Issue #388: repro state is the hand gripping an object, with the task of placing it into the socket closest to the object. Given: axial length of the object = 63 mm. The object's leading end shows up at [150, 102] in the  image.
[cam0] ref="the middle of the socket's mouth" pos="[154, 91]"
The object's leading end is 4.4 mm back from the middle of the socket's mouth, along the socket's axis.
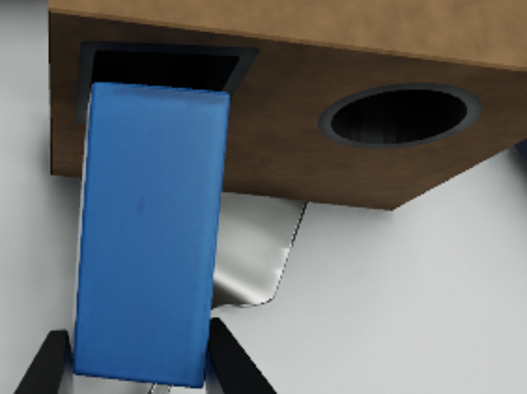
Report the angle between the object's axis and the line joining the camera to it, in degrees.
76 degrees
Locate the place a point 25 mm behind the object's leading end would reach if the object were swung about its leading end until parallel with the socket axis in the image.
[143, 207]
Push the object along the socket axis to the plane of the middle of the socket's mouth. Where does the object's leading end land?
[152, 84]
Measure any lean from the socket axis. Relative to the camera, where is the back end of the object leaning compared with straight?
Away from the camera
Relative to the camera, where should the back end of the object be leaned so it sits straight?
Toward the camera
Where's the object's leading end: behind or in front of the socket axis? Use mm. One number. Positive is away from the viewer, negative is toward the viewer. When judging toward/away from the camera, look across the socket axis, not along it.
-3.0
